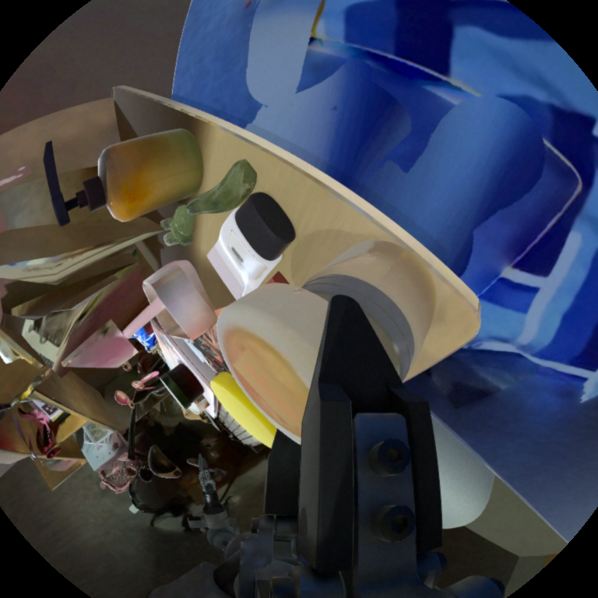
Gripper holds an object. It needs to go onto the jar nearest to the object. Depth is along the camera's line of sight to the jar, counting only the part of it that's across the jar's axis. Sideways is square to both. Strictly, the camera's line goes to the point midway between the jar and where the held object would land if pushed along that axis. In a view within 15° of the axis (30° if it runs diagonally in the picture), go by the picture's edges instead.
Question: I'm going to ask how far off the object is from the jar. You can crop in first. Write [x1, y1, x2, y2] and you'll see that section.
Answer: [150, 150, 490, 490]
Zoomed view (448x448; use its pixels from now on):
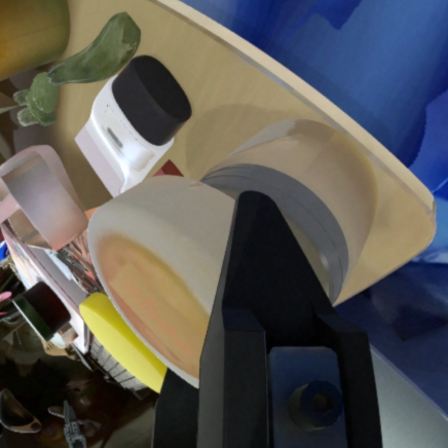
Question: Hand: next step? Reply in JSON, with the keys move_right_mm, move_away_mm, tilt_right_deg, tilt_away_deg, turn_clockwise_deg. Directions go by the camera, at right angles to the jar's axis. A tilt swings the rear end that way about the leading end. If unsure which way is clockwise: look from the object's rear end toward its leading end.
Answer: {"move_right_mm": 4.3, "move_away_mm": 6.7, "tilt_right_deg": 3, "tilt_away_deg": 1, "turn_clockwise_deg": 0}
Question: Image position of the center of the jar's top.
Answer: (244, 267)
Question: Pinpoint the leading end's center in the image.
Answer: (208, 287)
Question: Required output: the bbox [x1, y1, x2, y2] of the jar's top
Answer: [172, 184, 333, 331]
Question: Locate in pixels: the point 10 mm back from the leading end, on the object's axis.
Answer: (184, 309)
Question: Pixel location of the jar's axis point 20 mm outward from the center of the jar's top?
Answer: (208, 310)
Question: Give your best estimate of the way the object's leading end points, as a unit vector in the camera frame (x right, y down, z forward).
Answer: [0.65, -0.46, 0.61]
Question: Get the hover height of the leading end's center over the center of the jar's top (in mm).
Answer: 17.8
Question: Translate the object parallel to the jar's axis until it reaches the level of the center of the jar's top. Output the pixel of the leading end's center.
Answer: (242, 249)
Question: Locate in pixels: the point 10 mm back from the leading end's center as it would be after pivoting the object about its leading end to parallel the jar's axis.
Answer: (185, 311)
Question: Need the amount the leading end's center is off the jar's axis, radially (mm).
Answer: 8.0
